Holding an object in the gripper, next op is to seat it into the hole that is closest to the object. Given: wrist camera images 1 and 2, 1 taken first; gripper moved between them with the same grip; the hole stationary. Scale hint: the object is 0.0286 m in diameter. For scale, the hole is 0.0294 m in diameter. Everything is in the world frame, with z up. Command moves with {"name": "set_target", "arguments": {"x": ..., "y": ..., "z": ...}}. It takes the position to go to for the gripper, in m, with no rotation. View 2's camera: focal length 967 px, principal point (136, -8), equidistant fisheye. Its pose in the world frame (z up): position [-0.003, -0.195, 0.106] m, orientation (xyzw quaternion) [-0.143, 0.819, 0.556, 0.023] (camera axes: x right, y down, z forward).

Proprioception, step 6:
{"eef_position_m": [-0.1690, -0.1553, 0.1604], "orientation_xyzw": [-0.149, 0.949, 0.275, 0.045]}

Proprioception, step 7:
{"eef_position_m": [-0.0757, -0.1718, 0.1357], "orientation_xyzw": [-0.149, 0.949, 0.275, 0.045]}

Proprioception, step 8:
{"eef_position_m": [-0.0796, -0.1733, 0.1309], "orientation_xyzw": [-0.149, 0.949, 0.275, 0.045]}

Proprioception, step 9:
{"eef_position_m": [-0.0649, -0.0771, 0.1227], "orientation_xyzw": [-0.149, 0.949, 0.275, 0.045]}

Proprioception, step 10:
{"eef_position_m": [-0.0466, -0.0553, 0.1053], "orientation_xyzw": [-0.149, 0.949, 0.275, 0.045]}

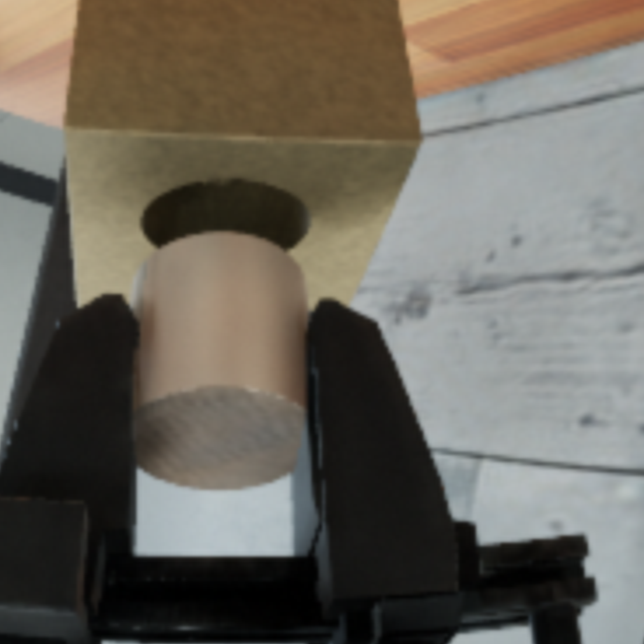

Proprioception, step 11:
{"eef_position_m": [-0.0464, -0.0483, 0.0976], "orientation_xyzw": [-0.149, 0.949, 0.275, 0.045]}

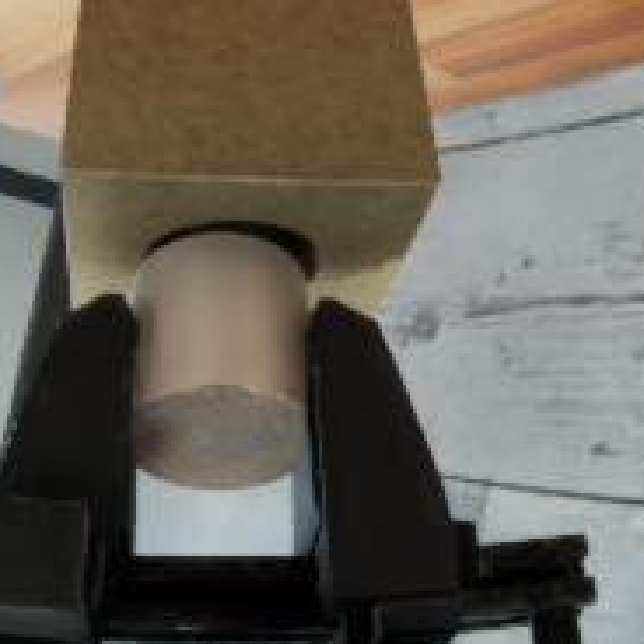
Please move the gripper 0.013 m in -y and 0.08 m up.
{"name": "set_target", "arguments": {"x": -0.0464, "y": -0.0613, "z": 0.1776}}
